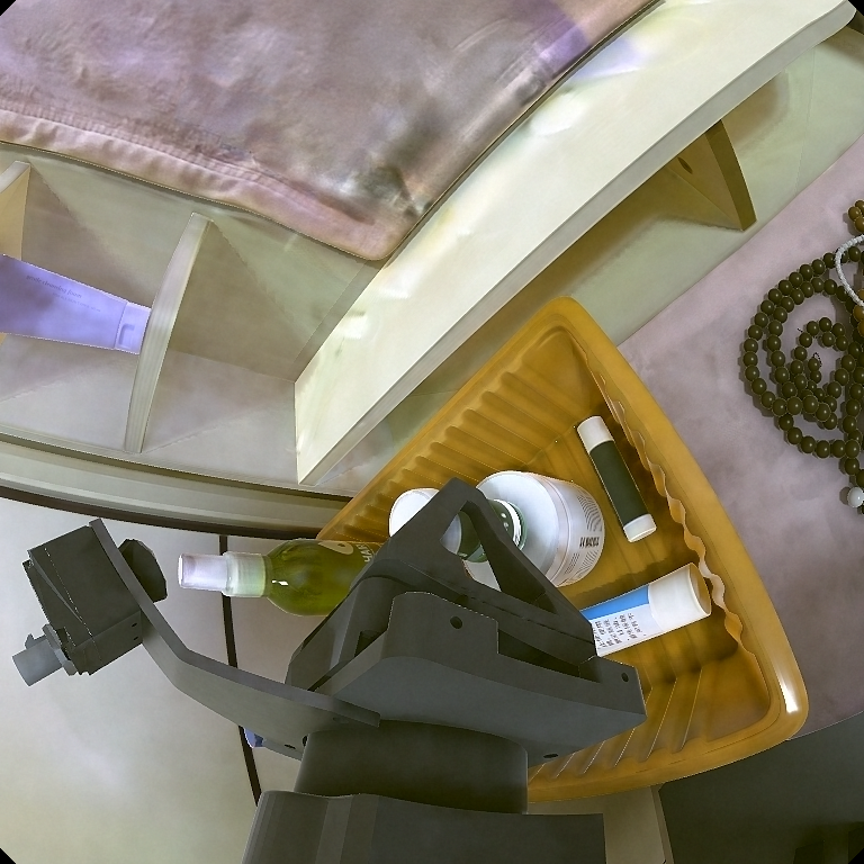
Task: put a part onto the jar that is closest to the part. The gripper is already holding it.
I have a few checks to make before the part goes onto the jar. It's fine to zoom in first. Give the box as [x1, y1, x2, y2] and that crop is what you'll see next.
[390, 440, 520, 570]
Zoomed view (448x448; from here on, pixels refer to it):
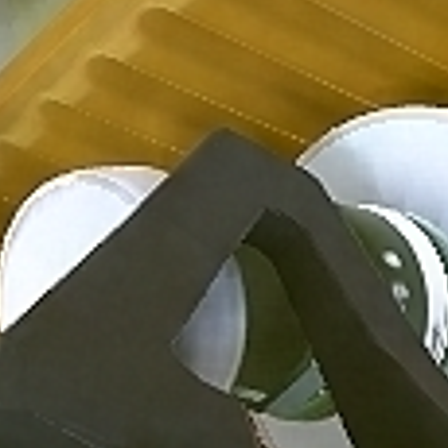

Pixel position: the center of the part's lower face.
x=143, y=303

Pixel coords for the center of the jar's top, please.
x=244, y=309

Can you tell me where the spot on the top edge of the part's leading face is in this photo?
x=139, y=164

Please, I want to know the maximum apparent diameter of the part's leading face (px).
275 px

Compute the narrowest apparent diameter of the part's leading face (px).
193 px

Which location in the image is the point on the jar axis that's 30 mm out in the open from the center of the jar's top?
x=52, y=297

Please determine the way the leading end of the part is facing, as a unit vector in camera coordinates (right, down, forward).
[0.72, 0.07, 0.69]

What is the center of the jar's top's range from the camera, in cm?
17.8 cm

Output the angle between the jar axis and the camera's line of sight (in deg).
44°

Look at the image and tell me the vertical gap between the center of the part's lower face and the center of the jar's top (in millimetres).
18 mm

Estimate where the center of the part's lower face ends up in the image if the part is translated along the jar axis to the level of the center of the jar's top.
x=253, y=309

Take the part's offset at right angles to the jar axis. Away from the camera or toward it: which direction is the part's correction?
Away from the camera.

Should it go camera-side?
No.

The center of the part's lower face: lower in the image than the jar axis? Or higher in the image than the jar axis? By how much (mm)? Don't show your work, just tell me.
0 mm

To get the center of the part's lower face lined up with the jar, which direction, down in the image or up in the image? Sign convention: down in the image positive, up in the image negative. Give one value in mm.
0

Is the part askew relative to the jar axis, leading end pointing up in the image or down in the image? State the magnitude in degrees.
up, 8°

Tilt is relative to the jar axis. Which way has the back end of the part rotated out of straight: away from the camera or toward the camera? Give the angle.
Toward the camera, 3°

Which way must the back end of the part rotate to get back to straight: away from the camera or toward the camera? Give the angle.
Away from the camera, 3°

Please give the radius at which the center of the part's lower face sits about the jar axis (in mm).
2 mm

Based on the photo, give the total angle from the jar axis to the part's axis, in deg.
8°
